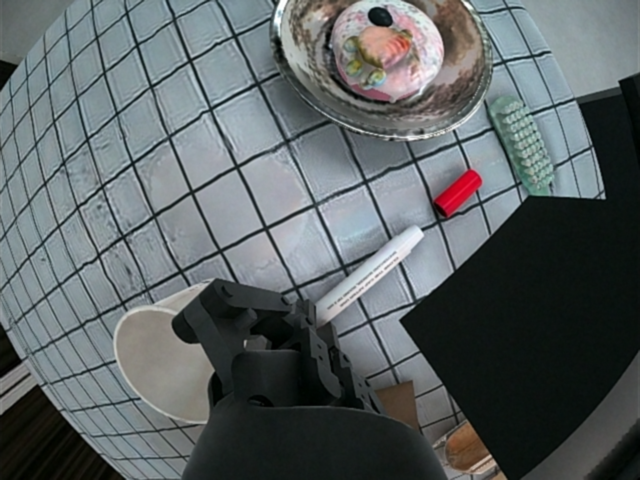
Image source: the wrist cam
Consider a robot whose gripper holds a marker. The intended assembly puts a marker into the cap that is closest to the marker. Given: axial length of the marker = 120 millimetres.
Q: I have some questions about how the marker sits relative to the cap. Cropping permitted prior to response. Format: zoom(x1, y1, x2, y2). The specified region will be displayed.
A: zoom(360, 180, 460, 280)
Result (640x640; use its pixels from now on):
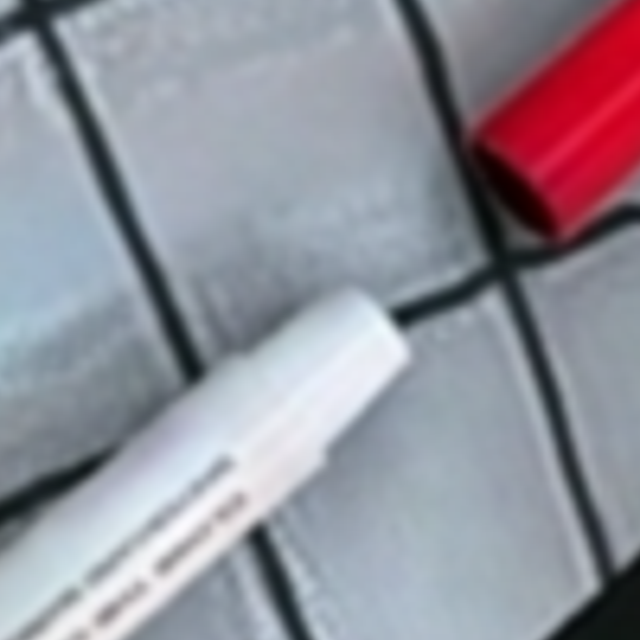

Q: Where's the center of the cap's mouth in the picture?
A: [511, 189]

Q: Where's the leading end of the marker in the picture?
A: [376, 319]

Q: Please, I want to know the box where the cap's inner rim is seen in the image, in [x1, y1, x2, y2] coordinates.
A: [469, 141, 554, 237]

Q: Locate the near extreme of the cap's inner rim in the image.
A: [523, 178]

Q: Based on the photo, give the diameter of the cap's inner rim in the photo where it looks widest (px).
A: 124

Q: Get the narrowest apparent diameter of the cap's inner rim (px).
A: 32

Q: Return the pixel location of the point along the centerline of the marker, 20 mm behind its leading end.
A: [236, 444]

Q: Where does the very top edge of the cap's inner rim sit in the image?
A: [470, 142]

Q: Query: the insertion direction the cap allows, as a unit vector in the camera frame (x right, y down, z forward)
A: [0.75, -0.65, -0.12]

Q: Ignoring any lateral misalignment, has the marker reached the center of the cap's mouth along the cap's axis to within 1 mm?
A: No

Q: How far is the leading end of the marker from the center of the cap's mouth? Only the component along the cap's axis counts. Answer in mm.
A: 21.2 mm

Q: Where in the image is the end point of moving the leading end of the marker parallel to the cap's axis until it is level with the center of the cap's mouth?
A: [519, 191]

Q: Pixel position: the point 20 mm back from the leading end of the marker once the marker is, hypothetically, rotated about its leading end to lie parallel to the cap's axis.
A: [234, 443]

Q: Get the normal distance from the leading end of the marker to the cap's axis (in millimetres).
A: 2.4
